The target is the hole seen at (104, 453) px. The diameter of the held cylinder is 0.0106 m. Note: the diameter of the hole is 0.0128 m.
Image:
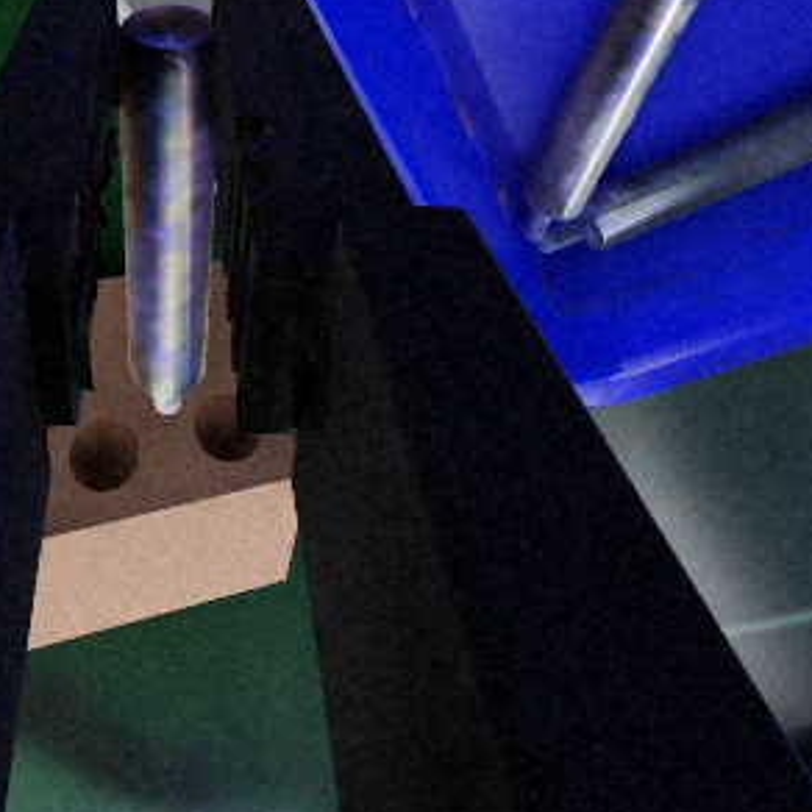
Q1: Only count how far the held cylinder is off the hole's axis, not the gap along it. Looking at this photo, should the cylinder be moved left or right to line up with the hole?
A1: It should be moved left.
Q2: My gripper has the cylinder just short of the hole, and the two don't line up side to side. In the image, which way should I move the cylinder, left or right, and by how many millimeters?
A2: Left, 10.4 mm
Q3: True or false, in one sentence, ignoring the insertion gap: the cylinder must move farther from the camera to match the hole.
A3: True, it must move farther from the camera.
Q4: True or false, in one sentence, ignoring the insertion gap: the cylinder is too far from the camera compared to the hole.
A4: False, it is not too far from the camera.
